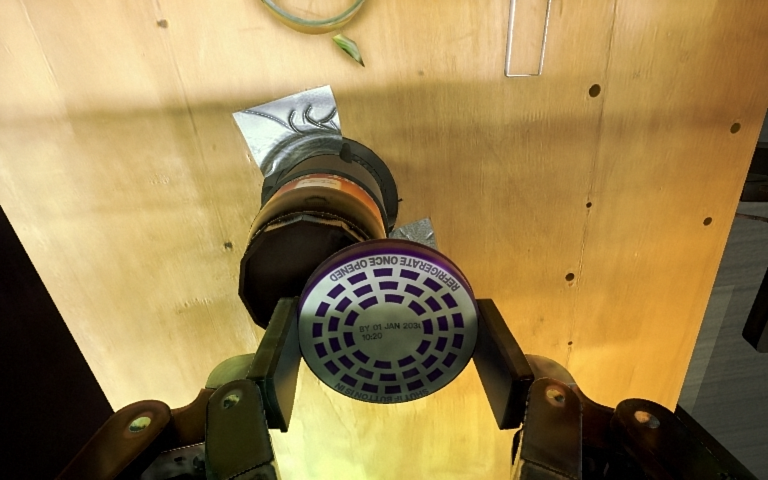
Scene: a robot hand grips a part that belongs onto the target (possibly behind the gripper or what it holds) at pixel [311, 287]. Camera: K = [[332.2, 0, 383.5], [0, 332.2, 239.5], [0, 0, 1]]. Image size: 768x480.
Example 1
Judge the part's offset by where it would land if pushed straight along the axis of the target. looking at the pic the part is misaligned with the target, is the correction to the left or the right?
to the left

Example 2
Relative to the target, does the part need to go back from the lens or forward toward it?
Forward toward the lens, 2.4 mm.

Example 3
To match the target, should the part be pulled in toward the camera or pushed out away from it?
Pulled in

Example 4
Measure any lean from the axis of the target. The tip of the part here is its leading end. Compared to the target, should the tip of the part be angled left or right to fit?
Left.

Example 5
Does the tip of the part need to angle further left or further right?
Further left

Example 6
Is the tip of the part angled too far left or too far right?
Too far right
